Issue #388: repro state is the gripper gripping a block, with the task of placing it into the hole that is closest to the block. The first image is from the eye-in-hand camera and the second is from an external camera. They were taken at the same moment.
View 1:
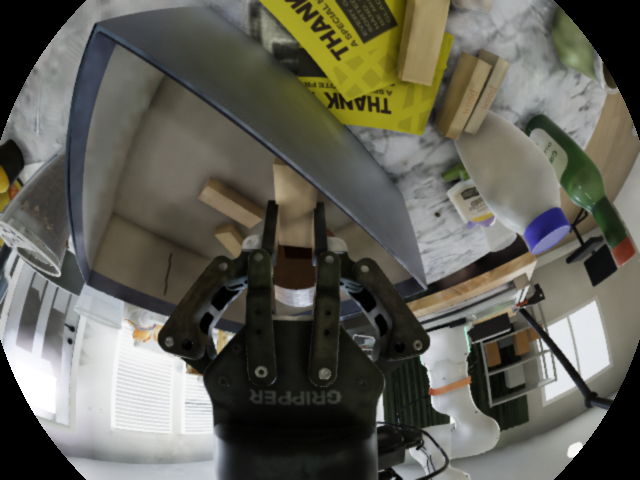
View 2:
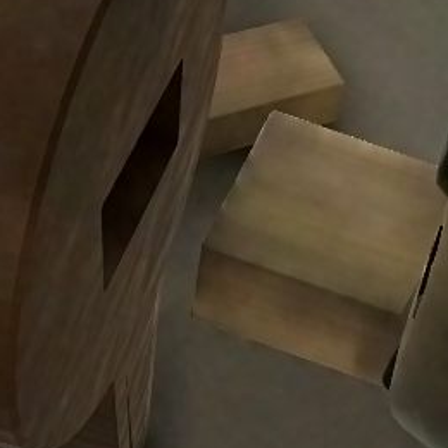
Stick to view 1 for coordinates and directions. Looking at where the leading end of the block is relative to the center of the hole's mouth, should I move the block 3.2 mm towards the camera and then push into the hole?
Not yet. Swing the block's back end 4° left, pivoting on its leading end. Then make that move, and guide it straight in.
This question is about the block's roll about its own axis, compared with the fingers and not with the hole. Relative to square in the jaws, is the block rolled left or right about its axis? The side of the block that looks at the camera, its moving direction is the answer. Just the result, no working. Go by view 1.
left
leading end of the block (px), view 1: (296, 239)
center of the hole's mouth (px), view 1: (297, 250)
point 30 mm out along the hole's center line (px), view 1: (294, 228)
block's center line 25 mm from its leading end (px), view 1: (296, 218)
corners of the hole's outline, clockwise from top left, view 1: (282, 241), (314, 242), (313, 259), (280, 258)
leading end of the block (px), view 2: (232, 209)
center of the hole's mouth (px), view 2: (144, 171)
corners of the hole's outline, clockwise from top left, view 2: (183, 55), (178, 143), (103, 294), (101, 207)
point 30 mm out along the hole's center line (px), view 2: (378, 235)
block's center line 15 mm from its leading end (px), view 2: (343, 248)
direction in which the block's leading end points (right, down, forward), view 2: [-0.94, -0.33, 0.03]
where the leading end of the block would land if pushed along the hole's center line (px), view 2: (145, 185)
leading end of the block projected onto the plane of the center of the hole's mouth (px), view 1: (297, 246)
